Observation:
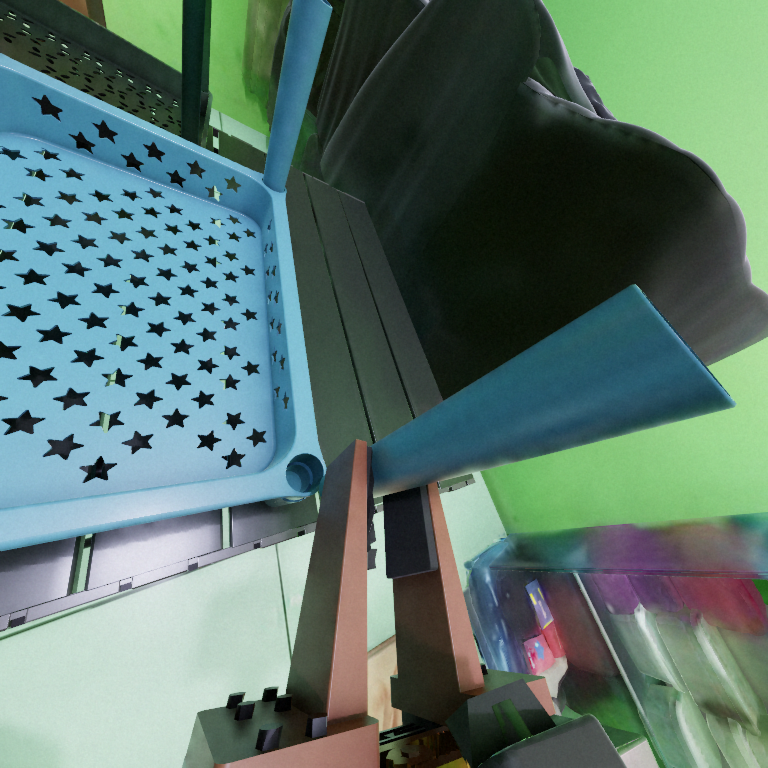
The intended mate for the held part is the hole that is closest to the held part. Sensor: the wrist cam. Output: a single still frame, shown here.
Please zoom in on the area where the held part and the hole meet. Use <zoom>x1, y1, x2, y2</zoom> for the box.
<zoom>250, 420, 400, 570</zoom>
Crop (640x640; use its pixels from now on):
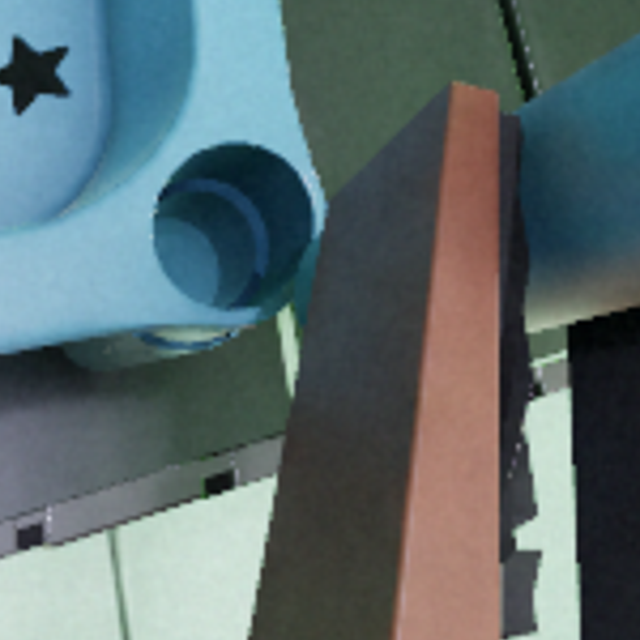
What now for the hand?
Move the held part 14.4 mm up in the image and 7.9 mm towards the camera. Then guide it straight in.
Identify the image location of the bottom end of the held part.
(361, 292)
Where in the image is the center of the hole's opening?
(236, 222)
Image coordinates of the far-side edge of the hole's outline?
(306, 185)
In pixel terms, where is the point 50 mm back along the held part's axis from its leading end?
(590, 195)
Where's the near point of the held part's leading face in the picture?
(297, 332)
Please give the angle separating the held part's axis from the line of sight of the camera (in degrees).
24 degrees
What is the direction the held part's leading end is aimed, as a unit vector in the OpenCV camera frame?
[-0.53, 0.46, 0.71]
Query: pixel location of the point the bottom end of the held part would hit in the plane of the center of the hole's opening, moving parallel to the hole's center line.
(346, 299)
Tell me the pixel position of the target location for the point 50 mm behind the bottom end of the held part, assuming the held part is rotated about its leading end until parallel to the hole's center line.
(583, 191)
